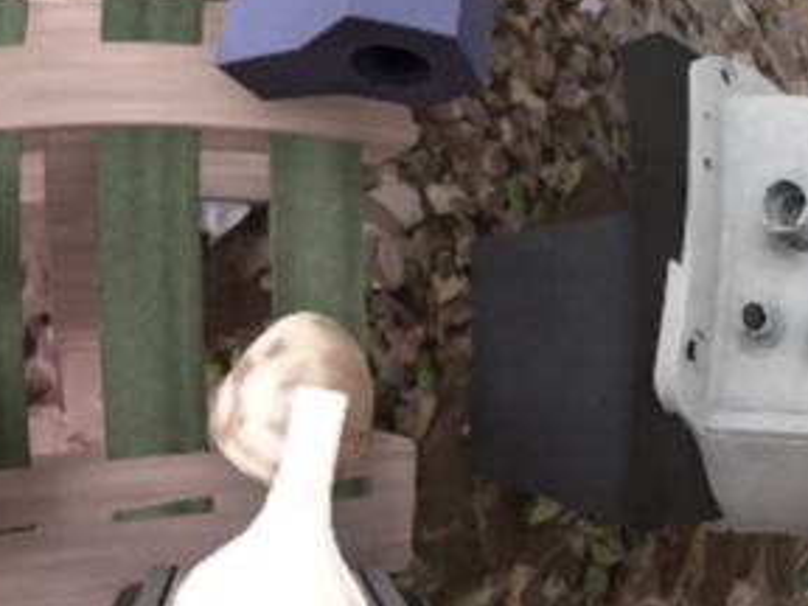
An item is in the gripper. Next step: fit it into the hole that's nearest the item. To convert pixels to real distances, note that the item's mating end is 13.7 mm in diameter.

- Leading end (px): [322, 389]
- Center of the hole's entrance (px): [391, 67]
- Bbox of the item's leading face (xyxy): [297, 383, 348, 394]
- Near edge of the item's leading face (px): [322, 388]
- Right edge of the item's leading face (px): [348, 394]
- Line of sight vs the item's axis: 90°
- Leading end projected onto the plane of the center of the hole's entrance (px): [381, 65]
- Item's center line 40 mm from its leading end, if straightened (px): [288, 567]
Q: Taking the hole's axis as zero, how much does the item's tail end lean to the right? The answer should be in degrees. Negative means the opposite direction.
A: 0
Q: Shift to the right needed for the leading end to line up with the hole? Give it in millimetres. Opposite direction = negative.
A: 2.2
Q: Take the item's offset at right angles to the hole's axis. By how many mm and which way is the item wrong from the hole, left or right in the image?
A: 2.2 mm left
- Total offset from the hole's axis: 2.2 mm
